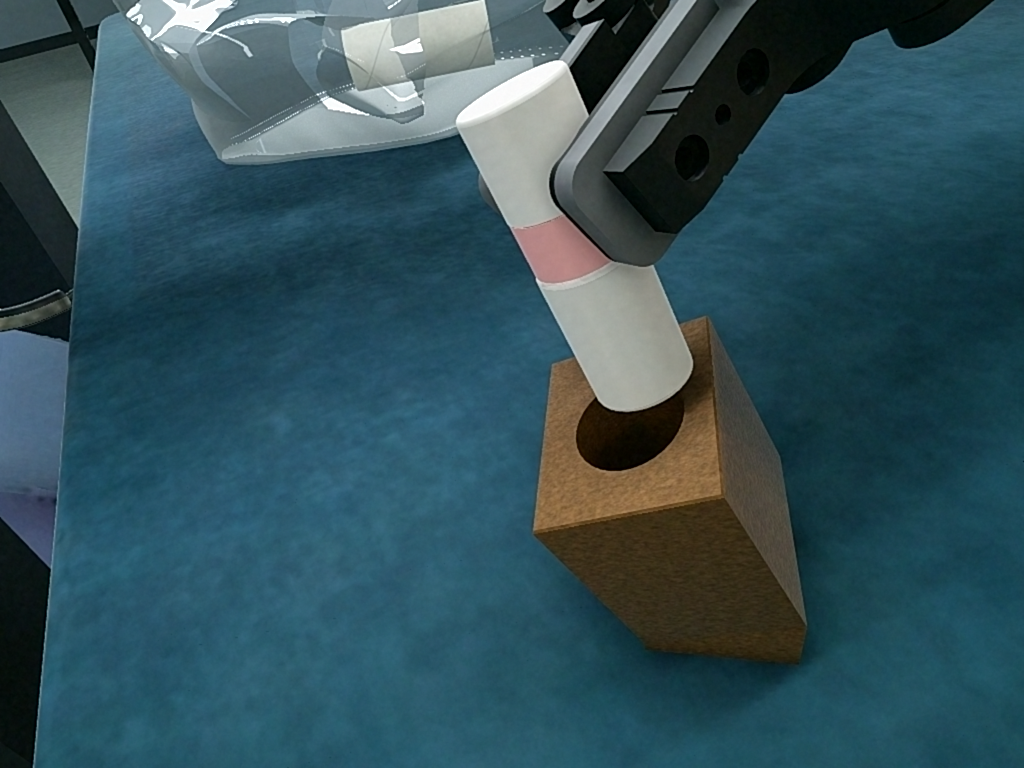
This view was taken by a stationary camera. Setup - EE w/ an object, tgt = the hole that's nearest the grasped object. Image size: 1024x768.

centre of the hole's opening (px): (628, 421)
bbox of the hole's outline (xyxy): [576, 375, 684, 470]
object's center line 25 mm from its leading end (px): (595, 275)
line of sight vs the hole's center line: 45°
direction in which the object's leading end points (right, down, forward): [0.45, 0.76, 0.48]
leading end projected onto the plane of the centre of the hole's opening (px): (654, 394)
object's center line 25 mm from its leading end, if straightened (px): (588, 292)

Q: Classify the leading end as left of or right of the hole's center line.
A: right

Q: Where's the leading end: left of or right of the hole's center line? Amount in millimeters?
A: 7 mm right

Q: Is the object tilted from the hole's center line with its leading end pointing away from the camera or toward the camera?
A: toward

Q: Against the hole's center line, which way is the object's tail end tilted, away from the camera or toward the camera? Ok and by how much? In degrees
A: 10° away

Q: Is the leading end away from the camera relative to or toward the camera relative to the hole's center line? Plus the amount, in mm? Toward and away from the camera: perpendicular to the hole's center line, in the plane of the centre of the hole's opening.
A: 2 mm away

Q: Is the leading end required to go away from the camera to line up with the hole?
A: no

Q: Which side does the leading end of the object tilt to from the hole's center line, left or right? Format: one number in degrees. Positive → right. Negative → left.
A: -7

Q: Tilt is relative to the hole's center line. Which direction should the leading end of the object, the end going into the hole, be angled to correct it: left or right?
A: right
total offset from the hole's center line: 8 mm
